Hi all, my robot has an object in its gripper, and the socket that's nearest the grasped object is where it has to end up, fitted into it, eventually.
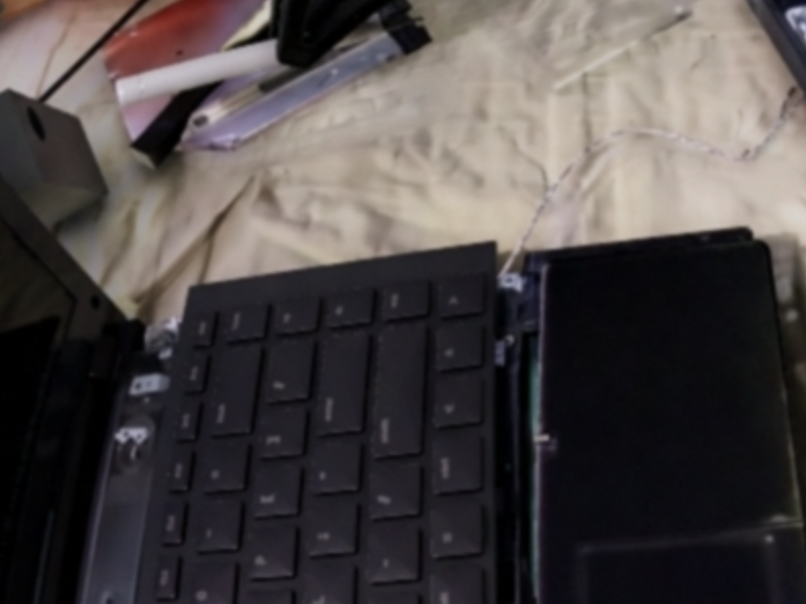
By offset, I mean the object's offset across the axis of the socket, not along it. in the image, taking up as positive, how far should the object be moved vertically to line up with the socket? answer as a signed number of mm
+5.2 mm
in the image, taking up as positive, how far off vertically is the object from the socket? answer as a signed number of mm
-5.2 mm
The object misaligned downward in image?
Yes
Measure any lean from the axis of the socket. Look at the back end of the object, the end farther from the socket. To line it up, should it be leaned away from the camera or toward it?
Toward it
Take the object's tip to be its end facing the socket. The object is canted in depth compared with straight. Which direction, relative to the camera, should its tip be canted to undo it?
Away from the camera
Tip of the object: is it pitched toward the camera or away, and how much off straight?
Toward, 11°
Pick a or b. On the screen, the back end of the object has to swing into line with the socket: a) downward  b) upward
b
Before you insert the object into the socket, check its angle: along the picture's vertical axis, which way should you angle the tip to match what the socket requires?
Down
